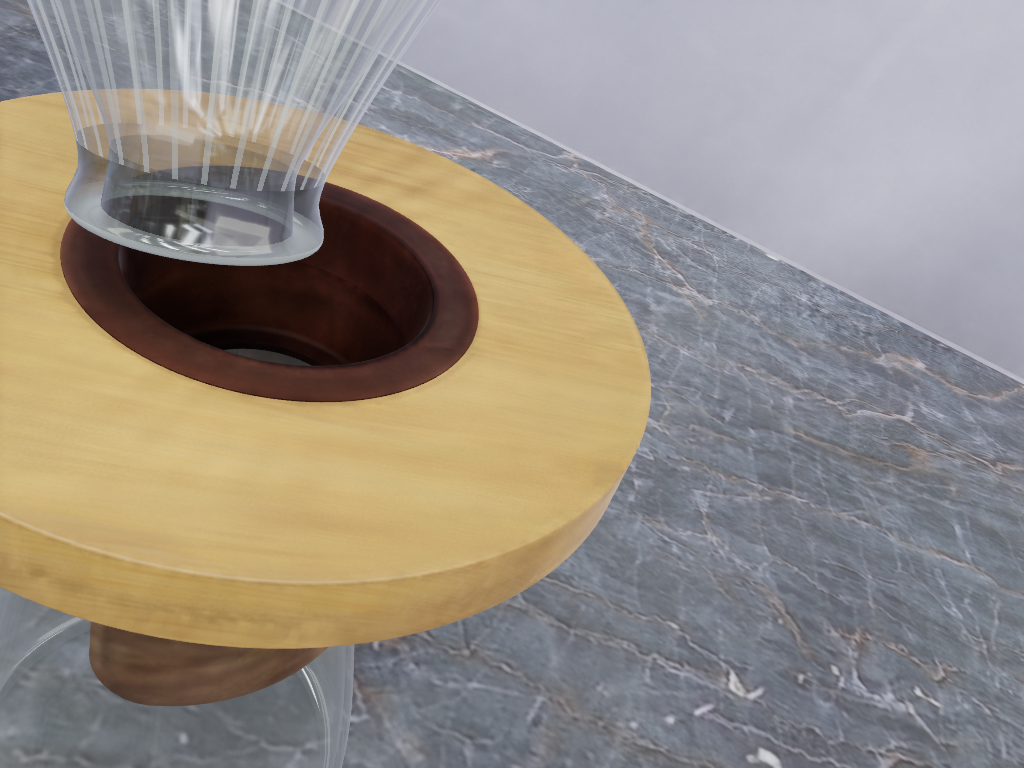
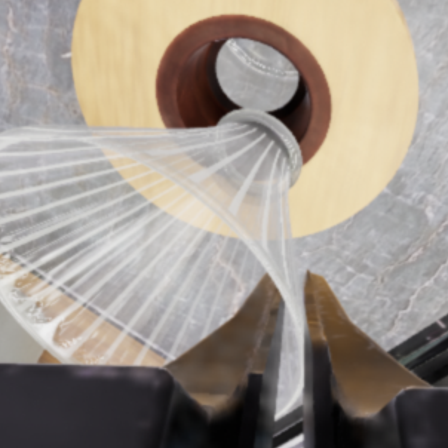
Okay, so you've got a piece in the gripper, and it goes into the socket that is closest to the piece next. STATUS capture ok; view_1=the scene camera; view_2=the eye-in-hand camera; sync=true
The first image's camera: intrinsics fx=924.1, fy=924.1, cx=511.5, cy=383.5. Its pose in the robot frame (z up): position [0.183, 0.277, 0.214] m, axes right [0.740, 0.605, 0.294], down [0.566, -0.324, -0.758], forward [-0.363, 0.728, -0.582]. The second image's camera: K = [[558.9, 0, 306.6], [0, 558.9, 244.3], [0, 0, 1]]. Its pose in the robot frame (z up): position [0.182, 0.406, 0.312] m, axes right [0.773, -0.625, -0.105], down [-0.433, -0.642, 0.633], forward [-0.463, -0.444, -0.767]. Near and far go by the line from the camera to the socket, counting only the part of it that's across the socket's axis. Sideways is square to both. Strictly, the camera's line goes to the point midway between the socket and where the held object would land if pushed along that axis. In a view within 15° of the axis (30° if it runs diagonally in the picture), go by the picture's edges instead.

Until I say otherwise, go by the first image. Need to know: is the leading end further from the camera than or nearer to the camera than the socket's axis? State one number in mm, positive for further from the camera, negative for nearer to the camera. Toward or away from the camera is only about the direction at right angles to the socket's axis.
-6.9
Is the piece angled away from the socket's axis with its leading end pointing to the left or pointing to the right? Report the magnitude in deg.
right, 1.2°
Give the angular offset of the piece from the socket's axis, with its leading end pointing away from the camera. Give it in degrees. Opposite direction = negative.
-14.6
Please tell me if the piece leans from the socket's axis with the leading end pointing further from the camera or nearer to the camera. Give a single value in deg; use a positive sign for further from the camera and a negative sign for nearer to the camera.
-14.6
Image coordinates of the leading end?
(199, 226)
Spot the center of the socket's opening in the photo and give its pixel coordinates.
(285, 266)
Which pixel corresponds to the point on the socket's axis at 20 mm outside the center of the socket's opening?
(306, 148)
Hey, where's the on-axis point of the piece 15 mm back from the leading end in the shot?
(210, 116)
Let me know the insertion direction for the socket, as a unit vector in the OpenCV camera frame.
[-0.29, 0.76, 0.58]
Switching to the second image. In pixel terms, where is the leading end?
(258, 152)
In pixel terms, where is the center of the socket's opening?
(242, 106)
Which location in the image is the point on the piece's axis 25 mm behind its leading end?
(225, 190)
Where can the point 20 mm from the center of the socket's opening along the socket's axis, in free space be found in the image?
(230, 134)
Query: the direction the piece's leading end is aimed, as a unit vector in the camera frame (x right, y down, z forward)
[0.35, -0.60, 0.72]
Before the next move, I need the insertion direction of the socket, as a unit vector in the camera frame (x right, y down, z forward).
[0.11, -0.63, 0.77]
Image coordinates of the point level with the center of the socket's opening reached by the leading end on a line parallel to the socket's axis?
(262, 140)
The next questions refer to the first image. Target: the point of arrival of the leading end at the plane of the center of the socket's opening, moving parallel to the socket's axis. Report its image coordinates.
(193, 276)
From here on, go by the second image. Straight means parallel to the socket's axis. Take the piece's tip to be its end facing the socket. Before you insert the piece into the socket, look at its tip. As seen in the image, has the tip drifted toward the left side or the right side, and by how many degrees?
The right side, 13.4 degrees
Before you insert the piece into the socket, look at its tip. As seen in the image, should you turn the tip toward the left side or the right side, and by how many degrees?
The left side, 13.4 degrees
